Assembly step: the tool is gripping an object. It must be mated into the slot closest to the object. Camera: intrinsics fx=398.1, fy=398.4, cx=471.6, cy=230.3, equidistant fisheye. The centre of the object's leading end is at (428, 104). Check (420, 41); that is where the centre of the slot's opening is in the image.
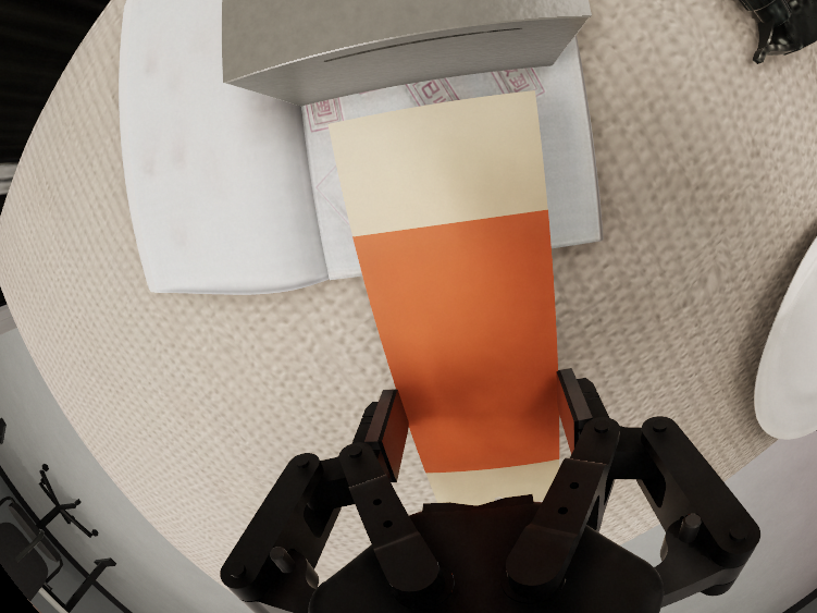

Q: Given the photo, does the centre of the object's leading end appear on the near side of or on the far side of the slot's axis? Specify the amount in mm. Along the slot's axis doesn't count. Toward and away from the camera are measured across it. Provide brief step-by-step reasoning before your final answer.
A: Leading end at (428, 104), slot at (420, 41)
Gap along the axis ≈ 23.4 mm
Pushed straight in, it lands at (419, 35)
Its miss has a component of 5.3 px to the near side
Scale that way ≈ 0.97 px/mm
Offset = 5.3 / 0.97 = 5.5 mm
Answer: 5.5 mm to the near side
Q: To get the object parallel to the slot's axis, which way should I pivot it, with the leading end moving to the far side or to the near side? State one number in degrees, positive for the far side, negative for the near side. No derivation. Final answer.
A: 10
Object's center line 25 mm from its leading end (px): (440, 181)
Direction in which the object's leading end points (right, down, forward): [-0.14, -0.94, -0.32]
